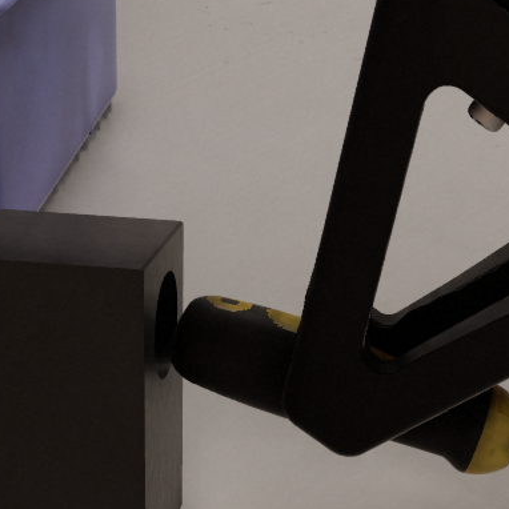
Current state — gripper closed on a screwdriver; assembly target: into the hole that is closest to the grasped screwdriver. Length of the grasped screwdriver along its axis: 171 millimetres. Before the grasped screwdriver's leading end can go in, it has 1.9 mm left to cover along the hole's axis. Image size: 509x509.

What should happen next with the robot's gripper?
Tilt the screwdriver's rear end 14° up in the image and 4° toward the camera, pivoting on its leading end. Shift the screwdriver 0.7 mm up in the image. Then push it straight in.
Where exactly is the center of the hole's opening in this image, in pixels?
[166, 324]
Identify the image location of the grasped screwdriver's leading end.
[176, 329]
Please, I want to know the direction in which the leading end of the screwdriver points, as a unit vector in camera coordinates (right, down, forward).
[-0.95, -0.31, -0.02]
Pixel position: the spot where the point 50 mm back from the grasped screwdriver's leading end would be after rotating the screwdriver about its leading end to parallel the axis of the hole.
[463, 350]
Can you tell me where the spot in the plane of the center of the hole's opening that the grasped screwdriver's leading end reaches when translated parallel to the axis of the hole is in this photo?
[165, 328]
